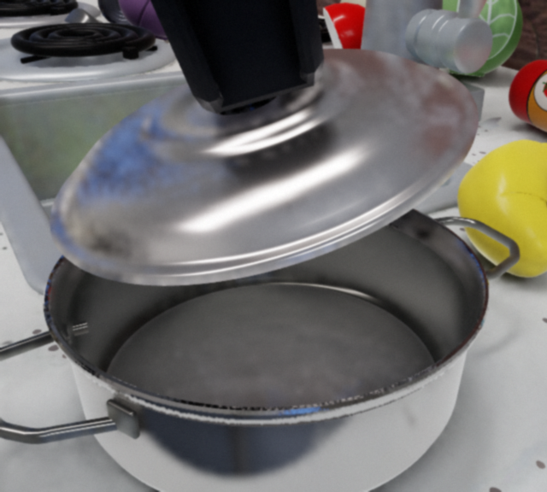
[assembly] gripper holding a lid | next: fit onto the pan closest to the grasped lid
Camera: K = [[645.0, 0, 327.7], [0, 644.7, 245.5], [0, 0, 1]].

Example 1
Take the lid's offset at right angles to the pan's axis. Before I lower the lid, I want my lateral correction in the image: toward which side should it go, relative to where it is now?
The right.
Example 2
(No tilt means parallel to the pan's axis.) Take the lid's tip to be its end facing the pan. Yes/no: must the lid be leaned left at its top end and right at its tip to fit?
no
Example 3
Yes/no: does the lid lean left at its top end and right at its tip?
yes
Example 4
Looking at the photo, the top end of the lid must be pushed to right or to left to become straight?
right
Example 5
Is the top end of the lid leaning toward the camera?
Yes
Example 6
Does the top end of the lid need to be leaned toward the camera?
No
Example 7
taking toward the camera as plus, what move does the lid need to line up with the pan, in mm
+12.5 mm
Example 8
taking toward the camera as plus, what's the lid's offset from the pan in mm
-12.5 mm
